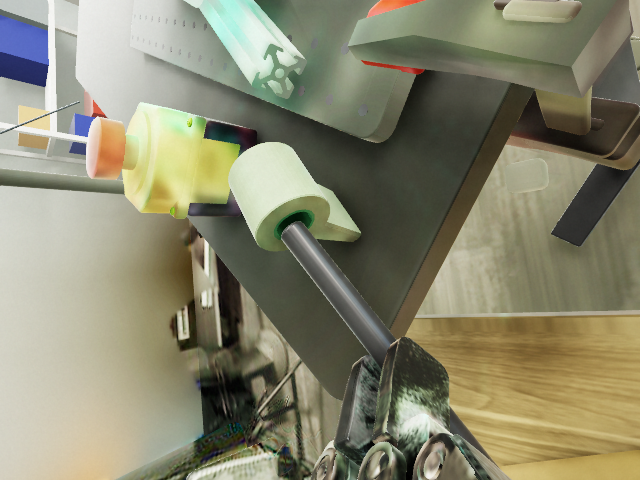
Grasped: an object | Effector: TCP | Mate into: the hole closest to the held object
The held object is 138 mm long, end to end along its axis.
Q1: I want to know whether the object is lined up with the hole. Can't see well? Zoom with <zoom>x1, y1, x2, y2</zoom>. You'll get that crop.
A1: <zoom>240, 200, 350, 310</zoom>
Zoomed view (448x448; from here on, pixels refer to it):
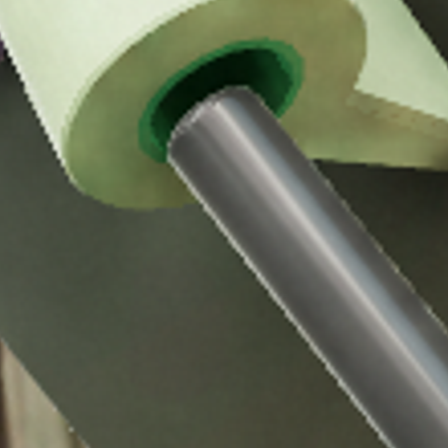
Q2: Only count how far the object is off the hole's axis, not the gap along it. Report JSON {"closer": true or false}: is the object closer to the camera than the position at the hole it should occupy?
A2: {"closer": true}
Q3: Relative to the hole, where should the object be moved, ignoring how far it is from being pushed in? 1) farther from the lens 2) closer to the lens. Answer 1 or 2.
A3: 1
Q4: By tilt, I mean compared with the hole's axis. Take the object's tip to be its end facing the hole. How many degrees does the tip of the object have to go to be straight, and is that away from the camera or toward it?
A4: 13°, away from the camera
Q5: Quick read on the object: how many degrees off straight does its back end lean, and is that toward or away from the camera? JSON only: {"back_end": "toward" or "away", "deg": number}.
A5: {"back_end": "away", "deg": 13}
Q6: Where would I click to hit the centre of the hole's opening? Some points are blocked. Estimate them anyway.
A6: [222, 104]
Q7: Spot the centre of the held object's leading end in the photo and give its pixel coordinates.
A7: [204, 115]
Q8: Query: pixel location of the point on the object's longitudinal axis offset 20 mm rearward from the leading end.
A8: [323, 267]
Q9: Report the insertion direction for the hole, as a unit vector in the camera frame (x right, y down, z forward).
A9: [-0.45, -0.75, 0.48]
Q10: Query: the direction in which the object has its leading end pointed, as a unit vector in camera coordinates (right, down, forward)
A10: [-0.61, -0.75, 0.25]
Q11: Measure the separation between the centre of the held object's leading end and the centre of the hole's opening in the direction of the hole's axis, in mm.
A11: 2.6
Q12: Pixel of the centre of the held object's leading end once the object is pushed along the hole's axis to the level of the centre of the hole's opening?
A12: [193, 96]
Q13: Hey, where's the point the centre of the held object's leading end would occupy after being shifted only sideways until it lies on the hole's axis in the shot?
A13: [232, 122]
